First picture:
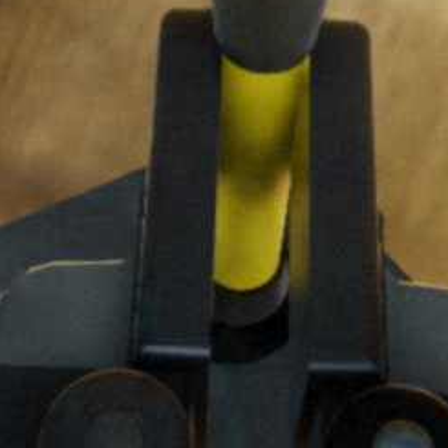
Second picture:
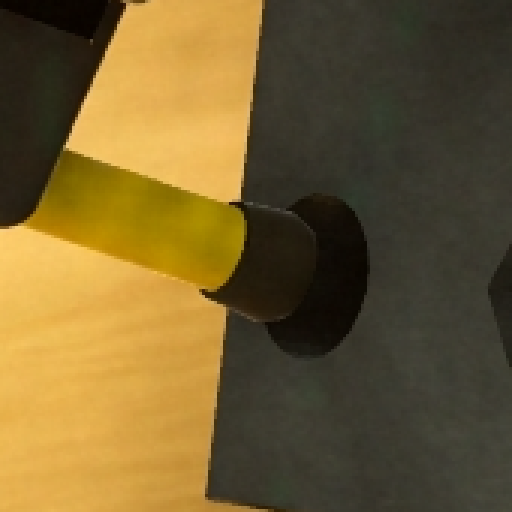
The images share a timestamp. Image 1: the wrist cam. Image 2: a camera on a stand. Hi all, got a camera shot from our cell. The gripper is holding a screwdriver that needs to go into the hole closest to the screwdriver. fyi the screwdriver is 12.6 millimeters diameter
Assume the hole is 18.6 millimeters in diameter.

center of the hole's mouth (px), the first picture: [237, 298]
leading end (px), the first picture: [237, 286]
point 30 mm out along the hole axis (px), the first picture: [189, 165]
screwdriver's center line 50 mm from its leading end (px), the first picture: [261, 64]
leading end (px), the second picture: [289, 272]
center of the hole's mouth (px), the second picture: [312, 276]
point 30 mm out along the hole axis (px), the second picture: [95, 242]
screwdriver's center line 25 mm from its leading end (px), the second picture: [93, 204]
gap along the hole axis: 3 mm
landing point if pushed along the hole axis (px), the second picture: [309, 275]
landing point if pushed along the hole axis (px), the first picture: [241, 297]
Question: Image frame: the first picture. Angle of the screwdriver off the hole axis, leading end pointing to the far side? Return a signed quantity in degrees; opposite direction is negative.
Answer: 9
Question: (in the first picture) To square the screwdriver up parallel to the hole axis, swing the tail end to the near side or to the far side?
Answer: far side
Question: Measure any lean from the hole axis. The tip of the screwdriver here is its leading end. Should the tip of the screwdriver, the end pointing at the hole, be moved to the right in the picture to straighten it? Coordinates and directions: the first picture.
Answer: Yes
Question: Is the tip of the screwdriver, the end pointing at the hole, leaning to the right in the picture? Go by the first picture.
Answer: No
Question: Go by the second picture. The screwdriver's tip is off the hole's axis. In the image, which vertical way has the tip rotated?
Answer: Down
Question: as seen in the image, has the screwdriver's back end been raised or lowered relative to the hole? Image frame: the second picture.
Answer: it's been raised.
